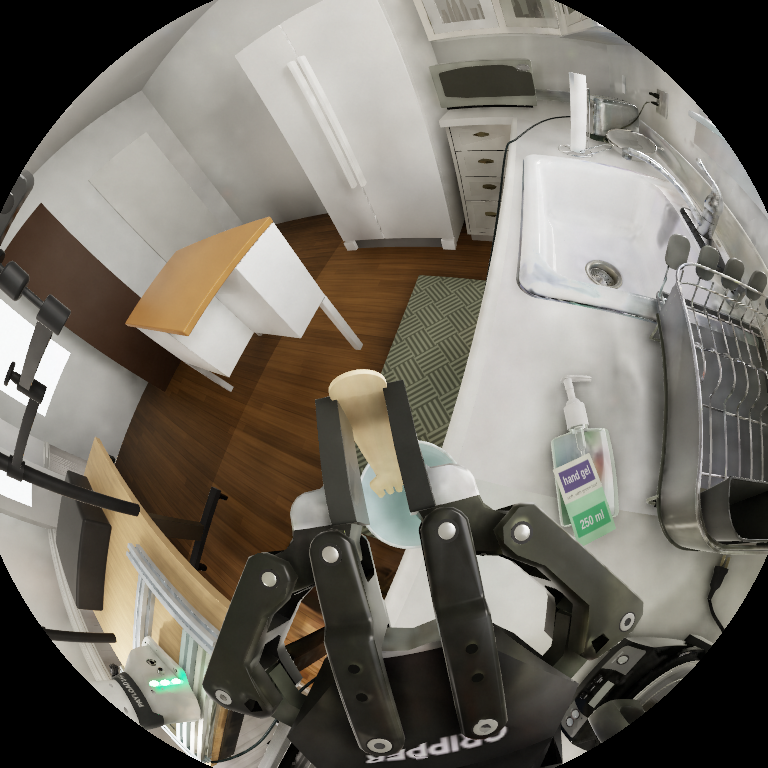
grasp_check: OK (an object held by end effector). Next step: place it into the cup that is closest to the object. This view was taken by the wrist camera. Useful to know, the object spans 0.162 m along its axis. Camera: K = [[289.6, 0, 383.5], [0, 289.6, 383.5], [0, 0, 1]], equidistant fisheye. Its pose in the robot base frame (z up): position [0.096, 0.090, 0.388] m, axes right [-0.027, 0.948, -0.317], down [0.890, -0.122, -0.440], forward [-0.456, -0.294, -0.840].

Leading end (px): (395, 492)
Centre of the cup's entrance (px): (408, 493)
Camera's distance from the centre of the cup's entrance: 23.0 cm
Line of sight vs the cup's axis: 15 degrees
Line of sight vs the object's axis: 12 degrees
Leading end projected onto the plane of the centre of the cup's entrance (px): (397, 493)
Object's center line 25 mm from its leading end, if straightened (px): (385, 489)
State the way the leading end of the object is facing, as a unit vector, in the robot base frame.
[0.09, -0.21, -0.97]
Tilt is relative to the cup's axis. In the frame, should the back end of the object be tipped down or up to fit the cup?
down
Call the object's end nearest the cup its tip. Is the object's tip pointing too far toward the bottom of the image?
Yes
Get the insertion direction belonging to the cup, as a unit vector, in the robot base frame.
[0.00, 0.00, -1.00]
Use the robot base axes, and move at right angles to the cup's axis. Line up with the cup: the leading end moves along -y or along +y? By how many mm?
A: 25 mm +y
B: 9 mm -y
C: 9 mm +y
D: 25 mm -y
C
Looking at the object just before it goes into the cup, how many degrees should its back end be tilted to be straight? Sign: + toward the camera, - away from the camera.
-10°
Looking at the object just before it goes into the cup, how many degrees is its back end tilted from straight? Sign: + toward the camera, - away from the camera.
+10°
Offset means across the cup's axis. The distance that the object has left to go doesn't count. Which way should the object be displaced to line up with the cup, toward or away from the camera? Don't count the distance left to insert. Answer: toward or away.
toward
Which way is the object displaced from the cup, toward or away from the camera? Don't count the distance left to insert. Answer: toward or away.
away
